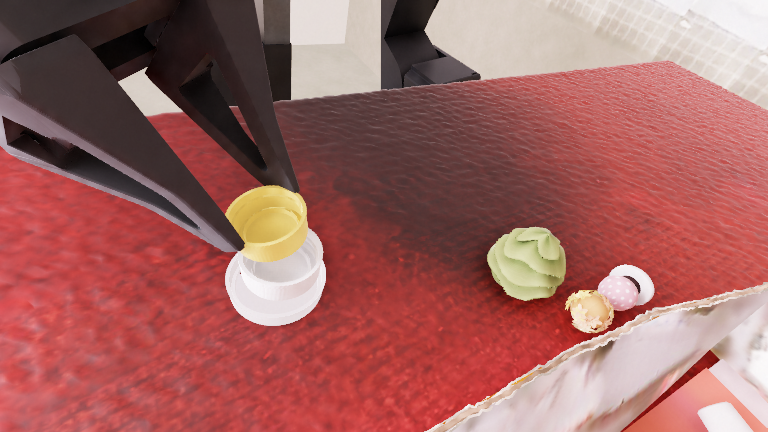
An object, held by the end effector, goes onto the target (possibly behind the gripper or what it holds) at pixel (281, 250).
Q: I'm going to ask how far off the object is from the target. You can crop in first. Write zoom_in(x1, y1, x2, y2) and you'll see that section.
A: zoom_in(180, 160, 350, 330)
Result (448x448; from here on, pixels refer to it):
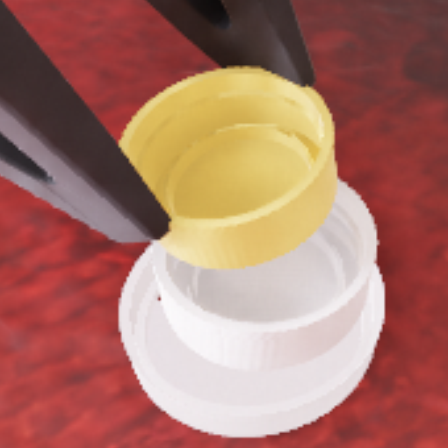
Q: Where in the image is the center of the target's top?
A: (267, 239)
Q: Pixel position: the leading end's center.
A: (244, 194)
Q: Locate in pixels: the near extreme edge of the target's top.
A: (270, 332)
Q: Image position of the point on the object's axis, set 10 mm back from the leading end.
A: (230, 154)
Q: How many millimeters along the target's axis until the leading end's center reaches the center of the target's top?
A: 4 mm
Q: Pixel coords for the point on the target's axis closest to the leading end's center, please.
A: (267, 223)
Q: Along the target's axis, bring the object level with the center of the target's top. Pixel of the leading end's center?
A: (245, 211)
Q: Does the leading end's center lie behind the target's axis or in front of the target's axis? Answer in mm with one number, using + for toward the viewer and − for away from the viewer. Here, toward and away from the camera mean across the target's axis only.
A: -6
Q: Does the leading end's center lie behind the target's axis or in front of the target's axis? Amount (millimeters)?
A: behind, 6 mm
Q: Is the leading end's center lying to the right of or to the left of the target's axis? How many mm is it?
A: left, 3 mm
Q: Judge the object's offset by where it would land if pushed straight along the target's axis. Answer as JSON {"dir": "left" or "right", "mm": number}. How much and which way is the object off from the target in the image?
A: {"dir": "left", "mm": 3}
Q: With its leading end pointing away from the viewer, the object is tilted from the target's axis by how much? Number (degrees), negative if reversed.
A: +2
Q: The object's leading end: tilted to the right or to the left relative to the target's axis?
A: right
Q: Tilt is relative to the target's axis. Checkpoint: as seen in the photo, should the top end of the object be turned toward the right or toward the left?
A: right
